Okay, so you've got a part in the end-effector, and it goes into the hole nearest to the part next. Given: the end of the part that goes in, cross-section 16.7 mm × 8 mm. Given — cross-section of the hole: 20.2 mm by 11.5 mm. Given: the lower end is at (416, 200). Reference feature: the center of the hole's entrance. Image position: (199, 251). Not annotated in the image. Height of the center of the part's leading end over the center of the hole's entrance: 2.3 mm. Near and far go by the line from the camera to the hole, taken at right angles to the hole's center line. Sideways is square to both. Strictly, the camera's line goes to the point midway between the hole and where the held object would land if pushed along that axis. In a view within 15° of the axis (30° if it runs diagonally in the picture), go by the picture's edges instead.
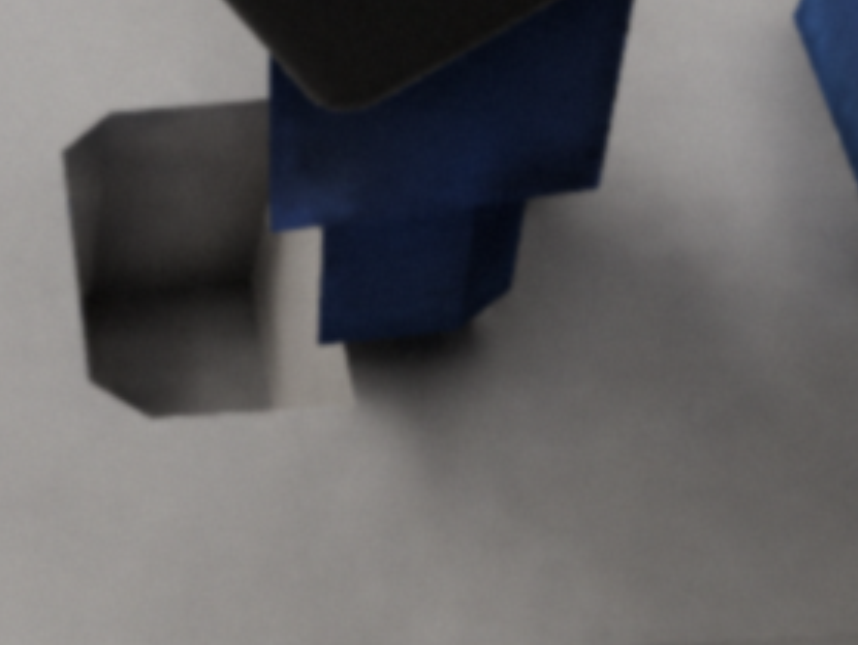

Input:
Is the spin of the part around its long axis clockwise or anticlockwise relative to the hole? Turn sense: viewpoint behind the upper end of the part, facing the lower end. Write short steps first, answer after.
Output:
Across its lower end, its midline runs from (324, 212) to (511, 187)
Matched to the hole, that would run from (325, 222) to (510, 177)
So it's rolled about 10° clockwise
So: clockwise
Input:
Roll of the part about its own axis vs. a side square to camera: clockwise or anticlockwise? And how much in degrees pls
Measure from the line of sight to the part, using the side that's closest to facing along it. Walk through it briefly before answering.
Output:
Across its lower end, its midline runs from (324, 212) to (511, 187)
Square to the camera, that would run from (324, 210) to (511, 190)
So it's rolled about 2° anticlockwise
So: anticlockwise, 2°
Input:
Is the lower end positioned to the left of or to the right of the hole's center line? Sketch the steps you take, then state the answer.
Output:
Lower end at (416, 200), hole at (199, 251)
Gap along the axis ≈ 2.3 mm
Pushed straight in, it lands at (402, 240)
Its miss has a component of 194.5 px to the right
Scale that way ≈ 21.72 px/mm
Offset = 194.5 / 21.72 = 9.0 mm
So: right
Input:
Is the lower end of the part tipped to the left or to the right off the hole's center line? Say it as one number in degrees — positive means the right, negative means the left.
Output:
12
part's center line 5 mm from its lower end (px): (424, 106)
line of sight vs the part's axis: 48°
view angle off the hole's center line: 48°
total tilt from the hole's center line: 12°
